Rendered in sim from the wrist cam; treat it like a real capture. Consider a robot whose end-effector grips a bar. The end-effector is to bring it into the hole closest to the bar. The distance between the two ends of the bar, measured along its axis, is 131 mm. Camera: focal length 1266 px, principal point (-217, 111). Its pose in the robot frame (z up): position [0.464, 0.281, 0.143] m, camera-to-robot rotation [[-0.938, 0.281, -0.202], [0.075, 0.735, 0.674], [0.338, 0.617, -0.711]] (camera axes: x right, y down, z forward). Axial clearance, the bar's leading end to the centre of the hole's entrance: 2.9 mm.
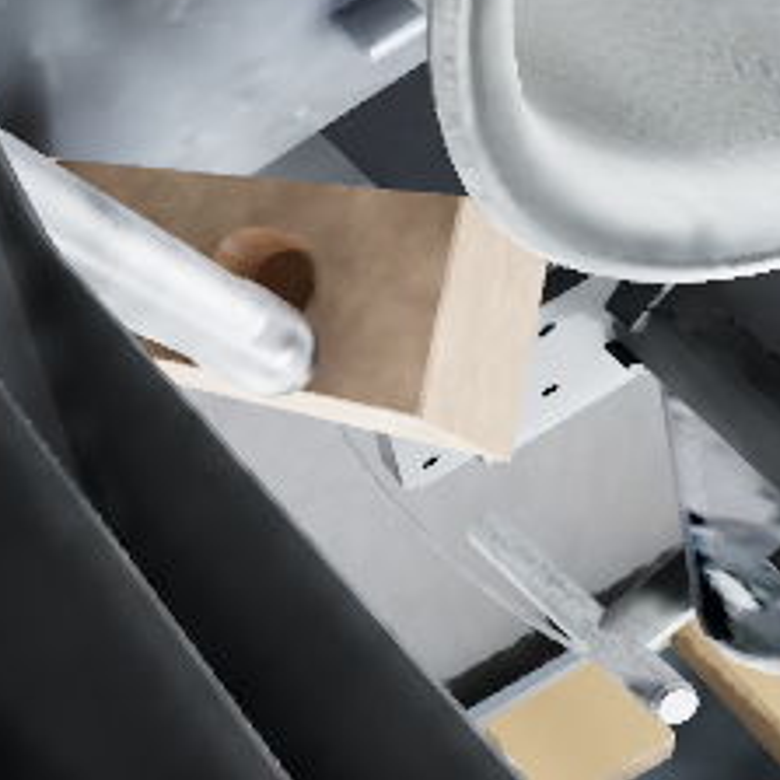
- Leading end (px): (267, 345)
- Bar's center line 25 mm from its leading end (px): (189, 301)
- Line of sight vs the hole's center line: 30°
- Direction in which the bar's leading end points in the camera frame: [0.64, 0.34, 0.69]
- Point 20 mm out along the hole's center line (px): (189, 237)
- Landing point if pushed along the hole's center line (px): (277, 350)

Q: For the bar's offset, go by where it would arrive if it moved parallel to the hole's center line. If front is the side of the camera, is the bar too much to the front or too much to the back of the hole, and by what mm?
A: Too much to the front, 7 mm.

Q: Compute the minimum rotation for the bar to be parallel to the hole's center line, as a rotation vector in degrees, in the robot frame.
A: [3, 2, 4]

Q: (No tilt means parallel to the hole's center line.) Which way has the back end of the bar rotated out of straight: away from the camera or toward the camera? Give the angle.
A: Toward the camera, 5°

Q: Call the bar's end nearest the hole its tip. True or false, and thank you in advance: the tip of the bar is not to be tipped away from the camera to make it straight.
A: True

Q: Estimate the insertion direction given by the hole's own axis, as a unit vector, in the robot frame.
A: [-0.69, 0.72, 0.00]

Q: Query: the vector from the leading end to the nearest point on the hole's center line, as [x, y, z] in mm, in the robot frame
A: [-3.5, -3.3, -9.7]
